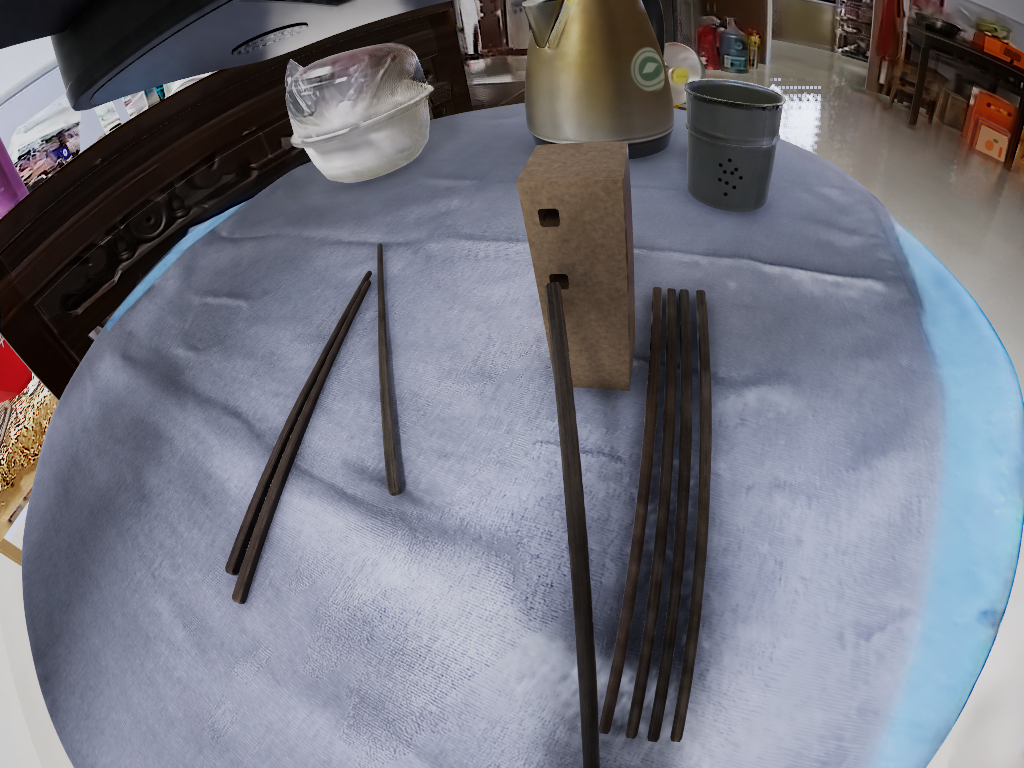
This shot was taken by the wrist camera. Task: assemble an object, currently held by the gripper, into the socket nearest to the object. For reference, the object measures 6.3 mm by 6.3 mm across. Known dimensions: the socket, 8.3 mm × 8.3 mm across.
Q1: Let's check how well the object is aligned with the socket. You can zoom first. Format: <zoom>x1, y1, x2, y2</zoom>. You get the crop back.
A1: <zoom>480, 200, 630, 350</zoom>
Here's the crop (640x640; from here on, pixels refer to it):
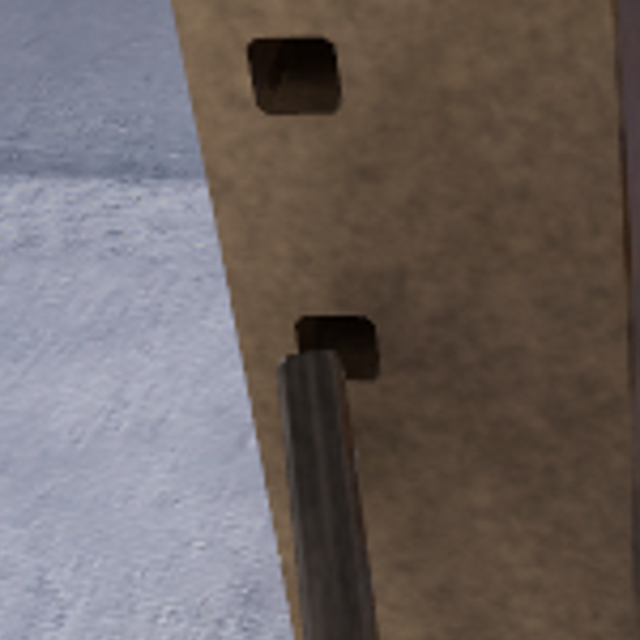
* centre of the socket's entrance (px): (338,348)
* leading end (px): (310,363)
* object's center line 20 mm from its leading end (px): (330,539)
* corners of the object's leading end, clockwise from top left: (275,348), (337,339), (344,377), (284,385)
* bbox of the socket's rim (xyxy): [292, 315, 382, 381]
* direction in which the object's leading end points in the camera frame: [-0.04, -0.89, 0.45]
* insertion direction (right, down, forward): [0.24, -0.75, 0.61]
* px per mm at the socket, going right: 9.9
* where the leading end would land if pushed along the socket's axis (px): (333,283)
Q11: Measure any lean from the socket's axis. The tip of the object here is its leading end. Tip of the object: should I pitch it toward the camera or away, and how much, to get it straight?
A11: Away, 10°
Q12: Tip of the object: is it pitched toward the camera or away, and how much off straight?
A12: Toward, 10°
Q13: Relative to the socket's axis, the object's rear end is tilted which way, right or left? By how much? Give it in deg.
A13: right, 18°
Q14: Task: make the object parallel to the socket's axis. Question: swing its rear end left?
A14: yes
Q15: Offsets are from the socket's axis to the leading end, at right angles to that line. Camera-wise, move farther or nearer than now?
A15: Farther
